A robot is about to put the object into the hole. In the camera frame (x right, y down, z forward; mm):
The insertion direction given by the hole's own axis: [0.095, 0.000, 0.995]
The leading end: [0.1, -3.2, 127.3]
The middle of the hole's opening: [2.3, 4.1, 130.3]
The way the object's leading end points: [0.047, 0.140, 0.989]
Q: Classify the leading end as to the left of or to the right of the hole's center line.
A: Left
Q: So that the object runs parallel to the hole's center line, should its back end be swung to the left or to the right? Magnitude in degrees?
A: 3° left
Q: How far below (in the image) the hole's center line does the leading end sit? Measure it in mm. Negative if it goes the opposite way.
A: -7
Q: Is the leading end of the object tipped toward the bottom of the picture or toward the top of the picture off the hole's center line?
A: Down
